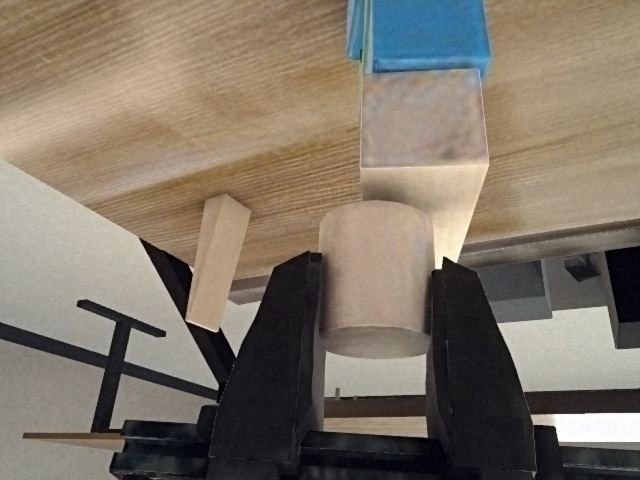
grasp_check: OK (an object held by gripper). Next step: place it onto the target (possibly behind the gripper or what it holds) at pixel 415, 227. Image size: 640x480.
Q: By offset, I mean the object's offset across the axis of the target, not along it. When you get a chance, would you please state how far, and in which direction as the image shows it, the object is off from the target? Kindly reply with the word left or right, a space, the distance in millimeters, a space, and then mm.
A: left 10 mm
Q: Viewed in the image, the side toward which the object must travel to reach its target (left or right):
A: Right
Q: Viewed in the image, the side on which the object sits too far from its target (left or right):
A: Left
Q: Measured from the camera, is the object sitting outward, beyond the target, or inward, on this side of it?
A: Inward
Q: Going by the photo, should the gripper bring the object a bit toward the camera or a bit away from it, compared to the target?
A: A bit away from the camera, 13 mm.
